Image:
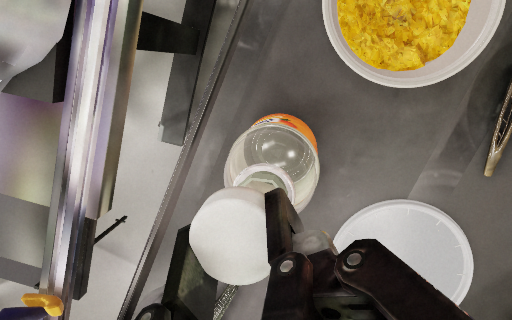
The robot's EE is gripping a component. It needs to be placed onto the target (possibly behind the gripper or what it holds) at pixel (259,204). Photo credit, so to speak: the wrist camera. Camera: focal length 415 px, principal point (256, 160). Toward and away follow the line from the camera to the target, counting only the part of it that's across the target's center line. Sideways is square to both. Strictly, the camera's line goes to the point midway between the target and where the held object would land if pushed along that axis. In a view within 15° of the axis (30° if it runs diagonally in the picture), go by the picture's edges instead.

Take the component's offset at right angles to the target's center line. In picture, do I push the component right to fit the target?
Yes
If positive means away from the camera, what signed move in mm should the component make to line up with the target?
+7.0 mm
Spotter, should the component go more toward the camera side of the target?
No
